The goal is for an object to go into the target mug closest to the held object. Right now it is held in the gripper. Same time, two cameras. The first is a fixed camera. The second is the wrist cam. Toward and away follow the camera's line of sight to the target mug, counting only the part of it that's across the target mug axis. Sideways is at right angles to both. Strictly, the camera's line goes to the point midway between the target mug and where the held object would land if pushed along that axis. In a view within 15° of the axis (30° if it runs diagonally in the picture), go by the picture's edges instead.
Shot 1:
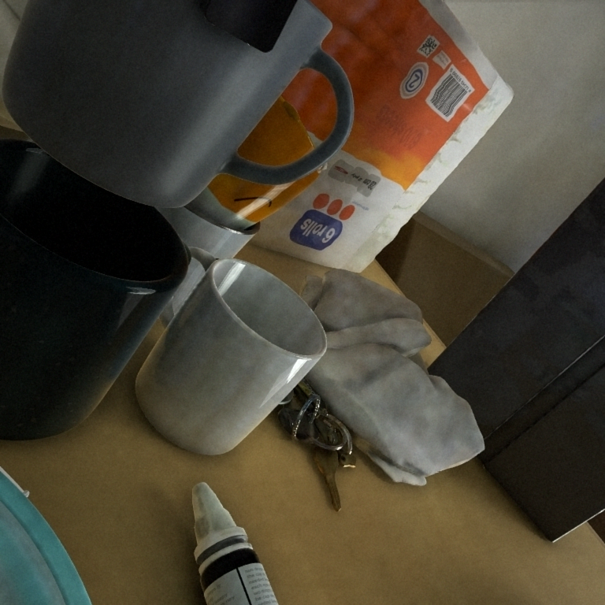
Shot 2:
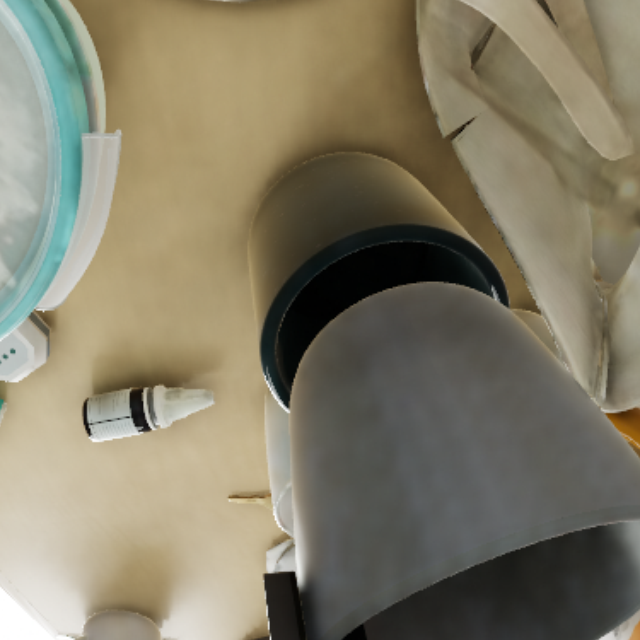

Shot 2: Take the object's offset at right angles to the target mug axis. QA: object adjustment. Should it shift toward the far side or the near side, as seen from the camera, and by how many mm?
Far side, 8 mm
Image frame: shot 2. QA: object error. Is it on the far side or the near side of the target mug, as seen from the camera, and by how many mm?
Near side, 8 mm
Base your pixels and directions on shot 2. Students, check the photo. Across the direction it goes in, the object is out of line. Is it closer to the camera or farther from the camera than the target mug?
Closer
